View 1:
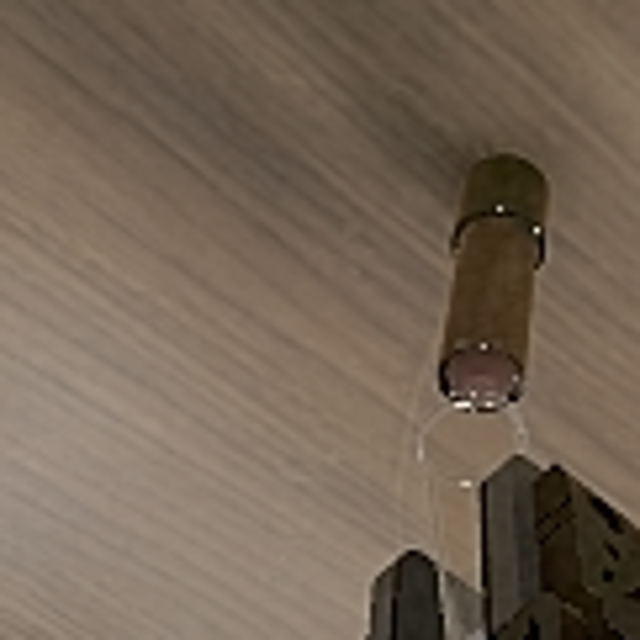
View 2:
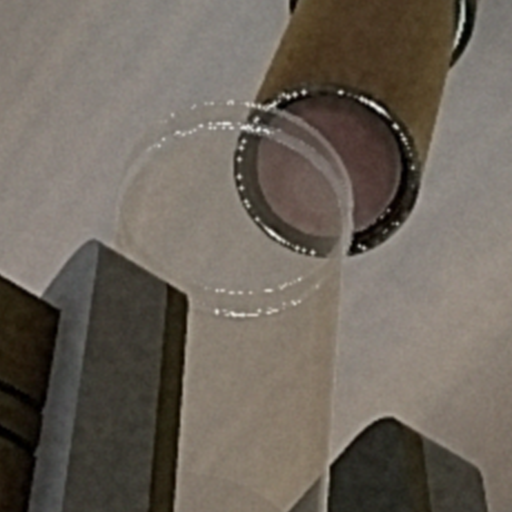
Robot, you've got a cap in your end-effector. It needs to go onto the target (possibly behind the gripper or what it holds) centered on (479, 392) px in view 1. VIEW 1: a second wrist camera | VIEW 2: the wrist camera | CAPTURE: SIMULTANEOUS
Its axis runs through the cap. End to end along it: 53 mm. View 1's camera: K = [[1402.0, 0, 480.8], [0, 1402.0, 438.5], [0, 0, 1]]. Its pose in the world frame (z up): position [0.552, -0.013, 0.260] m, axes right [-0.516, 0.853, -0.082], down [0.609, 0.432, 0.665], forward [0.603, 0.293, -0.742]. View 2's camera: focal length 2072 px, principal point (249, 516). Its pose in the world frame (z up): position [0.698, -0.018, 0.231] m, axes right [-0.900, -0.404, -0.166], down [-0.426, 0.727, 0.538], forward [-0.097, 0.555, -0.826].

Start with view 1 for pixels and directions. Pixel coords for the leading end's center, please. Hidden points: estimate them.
(470, 433)

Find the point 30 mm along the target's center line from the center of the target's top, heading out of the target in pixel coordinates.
(462, 520)

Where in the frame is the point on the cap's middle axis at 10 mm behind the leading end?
(477, 471)

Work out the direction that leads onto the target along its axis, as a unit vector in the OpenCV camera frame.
[0.08, -0.66, 0.74]

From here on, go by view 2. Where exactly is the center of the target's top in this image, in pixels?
(320, 189)

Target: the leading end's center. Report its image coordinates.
(235, 199)

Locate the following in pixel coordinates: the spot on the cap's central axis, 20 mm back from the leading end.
(213, 367)

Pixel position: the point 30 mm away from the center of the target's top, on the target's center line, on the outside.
(258, 374)

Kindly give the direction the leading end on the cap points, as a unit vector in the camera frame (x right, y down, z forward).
[0.07, -0.70, 0.72]

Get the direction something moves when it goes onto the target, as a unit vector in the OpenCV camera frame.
[0.17, -0.54, 0.83]

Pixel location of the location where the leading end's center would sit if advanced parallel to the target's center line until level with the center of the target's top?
(244, 179)

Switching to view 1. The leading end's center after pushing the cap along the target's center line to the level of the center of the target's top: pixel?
(472, 418)

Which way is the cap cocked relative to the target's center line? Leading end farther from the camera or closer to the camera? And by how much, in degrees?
5° farther

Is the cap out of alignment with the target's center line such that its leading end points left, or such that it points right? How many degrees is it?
11° left

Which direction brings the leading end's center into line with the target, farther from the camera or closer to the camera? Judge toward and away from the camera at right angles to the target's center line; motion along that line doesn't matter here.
closer

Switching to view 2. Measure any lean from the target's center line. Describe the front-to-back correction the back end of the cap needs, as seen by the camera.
Leaning toward the camera
